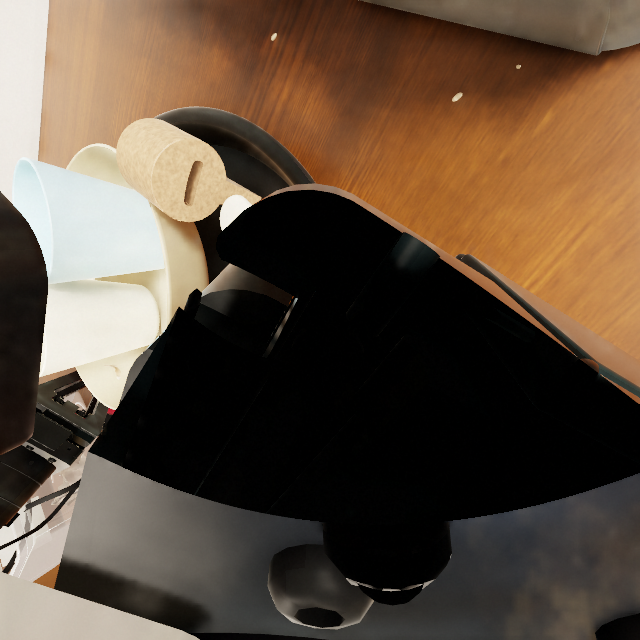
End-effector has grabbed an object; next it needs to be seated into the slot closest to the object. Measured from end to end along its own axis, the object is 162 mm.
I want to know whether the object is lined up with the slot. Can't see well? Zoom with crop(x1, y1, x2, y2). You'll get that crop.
crop(170, 150, 270, 250)
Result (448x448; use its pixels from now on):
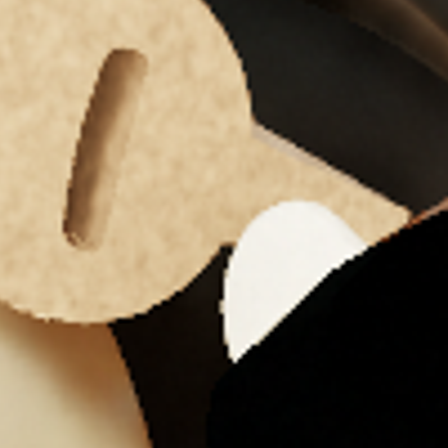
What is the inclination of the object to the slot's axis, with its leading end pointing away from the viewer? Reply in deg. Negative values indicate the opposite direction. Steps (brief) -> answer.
If it were straight, the object would be seen about 40° from end-on
It's seen about 40° from end-on
Its rear end leans 40 - 40 = 0°
Final answer: 0
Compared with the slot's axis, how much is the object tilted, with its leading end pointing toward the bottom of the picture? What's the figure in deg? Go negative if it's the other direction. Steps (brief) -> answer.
Leading end at x=240, y=255
10 mm back along its center line: x=286, y=299
If it were straight, that would be at x=293, y=289
The difference has a component of 12.5 px toward the bottom of the picture
At about 8.92 px/mm, that's 12.5 / 8.92 = 1.4 mm
Its rear end leans asin(1.4 / 10) = 8° that way, so its leading end points toward the top of the picture
Final answer: -8
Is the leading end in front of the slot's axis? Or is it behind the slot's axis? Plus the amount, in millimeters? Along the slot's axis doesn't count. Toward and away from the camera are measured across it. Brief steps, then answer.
Leading end at x=240, y=255, slot at x=100, y=150
Gap along the axis ≈ 19.1 mm
Pushed straight in, it lands at x=148, y=195
Its miss has a component of 63.1 px away from the viewer
Scale that way ≈ 7.82 px/mm
Offset = 63.1 / 7.82 = 8.1 mm
Final answer: 8.1 mm behind
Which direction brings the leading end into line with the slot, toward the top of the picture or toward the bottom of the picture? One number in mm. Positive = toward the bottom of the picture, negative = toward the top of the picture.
-1.3
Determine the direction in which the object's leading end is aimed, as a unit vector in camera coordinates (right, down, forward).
[-0.64, -0.65, 0.40]
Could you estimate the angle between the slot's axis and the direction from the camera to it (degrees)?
34
